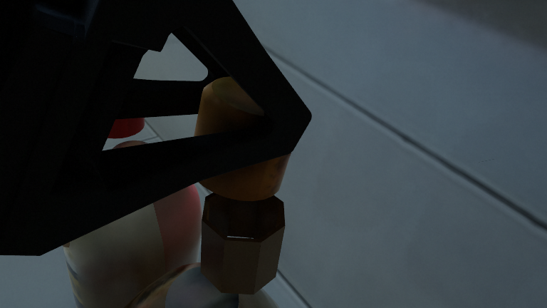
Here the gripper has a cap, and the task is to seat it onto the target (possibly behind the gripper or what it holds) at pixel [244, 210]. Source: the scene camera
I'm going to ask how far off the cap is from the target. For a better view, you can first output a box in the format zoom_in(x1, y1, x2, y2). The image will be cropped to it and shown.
zoom_in(140, 80, 350, 290)
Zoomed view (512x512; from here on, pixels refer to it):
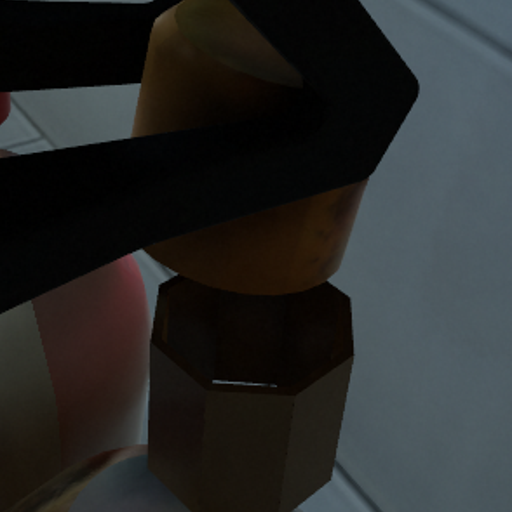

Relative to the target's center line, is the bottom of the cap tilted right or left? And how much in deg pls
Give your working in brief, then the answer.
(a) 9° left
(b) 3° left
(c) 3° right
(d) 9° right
Bottom at (234, 221)
20 mm back along its center line: (269, 100)
If it were straight, that would be at (243, 103)
The difference has a component of 25.0 px right
At about 7.51 px/mm, that's 25.0 / 7.51 = 3.3 mm
Its upper end leans asin(3.3 / 20) = 9° that way, so its bottom points left
So: a

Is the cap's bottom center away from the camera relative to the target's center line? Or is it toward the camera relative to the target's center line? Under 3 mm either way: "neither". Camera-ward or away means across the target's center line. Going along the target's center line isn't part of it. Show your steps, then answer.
Bottom at (234, 221), target at (254, 318)
Gap along the axis ≈ 4.1 mm
Pushed straight on, it lands at (232, 242)
Its miss has a component of 73.9 px away from the camera
Scale that way ≈ 4.75 px/mm
Offset = 73.9 / 4.75 = 15.6 mm
So: Away

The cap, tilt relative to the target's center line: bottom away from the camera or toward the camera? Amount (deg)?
Toward, 6°
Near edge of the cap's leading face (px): (228, 291)
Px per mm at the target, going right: 7.5
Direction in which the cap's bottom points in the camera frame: [-0.28, 0.83, 0.48]
